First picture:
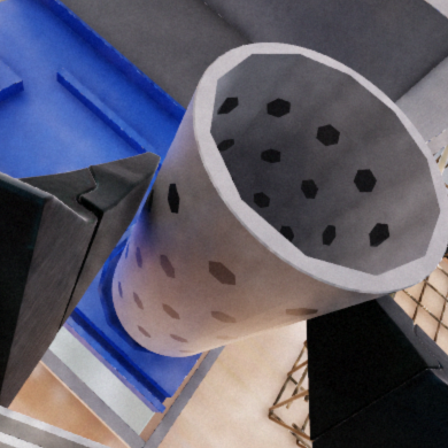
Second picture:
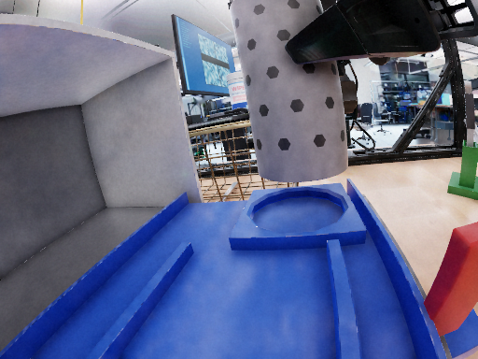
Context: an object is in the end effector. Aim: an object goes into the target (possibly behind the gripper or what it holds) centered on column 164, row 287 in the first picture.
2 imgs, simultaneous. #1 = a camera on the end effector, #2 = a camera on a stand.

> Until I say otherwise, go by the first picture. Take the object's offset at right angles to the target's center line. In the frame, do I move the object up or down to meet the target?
up
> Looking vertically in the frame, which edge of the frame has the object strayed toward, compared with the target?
The bottom edge
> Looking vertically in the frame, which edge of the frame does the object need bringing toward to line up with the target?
The top edge
